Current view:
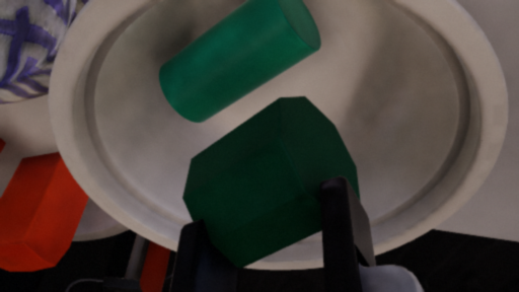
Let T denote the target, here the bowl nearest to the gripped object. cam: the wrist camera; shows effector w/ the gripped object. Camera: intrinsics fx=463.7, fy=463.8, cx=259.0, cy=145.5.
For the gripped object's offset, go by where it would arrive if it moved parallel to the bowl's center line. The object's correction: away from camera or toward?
Away from the camera.
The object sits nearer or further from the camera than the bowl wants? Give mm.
Nearer, 12.1 mm.
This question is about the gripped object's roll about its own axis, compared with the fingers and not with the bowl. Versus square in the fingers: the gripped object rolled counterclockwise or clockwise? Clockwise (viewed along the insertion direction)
counterclockwise
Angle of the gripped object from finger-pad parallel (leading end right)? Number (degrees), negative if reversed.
1
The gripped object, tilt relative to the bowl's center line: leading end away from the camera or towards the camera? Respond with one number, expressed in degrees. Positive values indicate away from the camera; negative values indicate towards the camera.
1
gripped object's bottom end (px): (274, 138)
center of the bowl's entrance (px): (272, 160)
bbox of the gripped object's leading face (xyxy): [215, 92, 337, 176]
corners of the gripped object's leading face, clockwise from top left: (215, 149), (302, 92), (337, 126), (251, 176)
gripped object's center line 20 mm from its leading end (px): (272, 183)
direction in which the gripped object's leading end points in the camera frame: [0.05, -0.71, 0.71]
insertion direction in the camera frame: [0.05, -0.72, 0.69]
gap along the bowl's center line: 0.9 mm
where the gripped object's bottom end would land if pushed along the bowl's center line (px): (274, 136)
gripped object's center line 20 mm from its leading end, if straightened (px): (272, 184)
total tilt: 1°
